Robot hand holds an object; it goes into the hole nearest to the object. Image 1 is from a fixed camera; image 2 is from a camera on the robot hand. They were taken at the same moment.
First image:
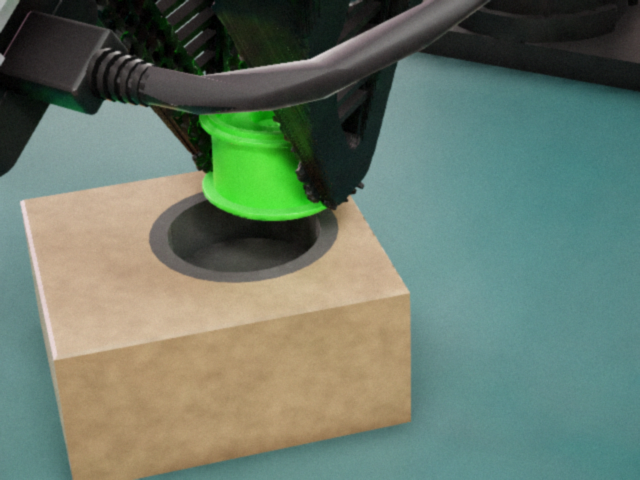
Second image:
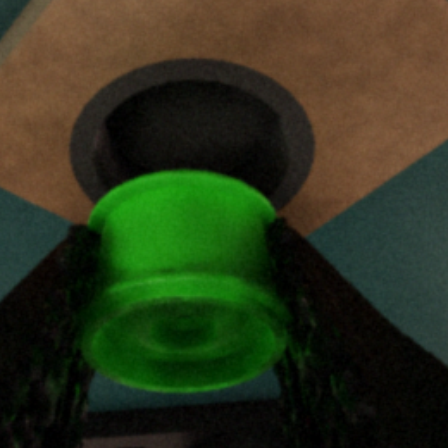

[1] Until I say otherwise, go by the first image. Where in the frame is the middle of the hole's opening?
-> (243, 230)
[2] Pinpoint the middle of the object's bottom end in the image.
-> (275, 190)
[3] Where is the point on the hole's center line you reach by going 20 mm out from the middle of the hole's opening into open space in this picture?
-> (238, 155)
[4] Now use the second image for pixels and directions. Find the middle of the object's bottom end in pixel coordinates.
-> (183, 225)
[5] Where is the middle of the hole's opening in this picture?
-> (192, 160)
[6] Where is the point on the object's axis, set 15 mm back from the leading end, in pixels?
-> (183, 305)
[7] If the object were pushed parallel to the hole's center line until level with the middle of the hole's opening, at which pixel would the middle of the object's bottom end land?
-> (183, 200)
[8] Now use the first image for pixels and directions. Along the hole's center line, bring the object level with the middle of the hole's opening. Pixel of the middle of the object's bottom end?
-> (276, 212)
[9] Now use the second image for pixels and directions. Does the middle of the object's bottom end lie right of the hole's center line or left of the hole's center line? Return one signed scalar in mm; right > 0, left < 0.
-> -1.9
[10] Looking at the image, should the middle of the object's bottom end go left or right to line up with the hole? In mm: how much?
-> 1.9 mm right
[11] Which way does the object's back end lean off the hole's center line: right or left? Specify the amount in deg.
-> 0 deg
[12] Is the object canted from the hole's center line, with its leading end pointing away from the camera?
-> No
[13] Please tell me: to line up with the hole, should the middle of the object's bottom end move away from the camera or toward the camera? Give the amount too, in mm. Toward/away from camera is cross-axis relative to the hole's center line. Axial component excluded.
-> 10.7 mm toward
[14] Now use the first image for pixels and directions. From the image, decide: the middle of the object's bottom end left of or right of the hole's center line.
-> Right
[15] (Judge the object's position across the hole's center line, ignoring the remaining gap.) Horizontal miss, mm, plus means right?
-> 8.0 mm
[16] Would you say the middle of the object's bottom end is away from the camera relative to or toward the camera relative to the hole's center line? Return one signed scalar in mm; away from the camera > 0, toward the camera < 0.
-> 7.3
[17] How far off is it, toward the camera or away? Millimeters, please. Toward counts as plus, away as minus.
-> -7.3 mm
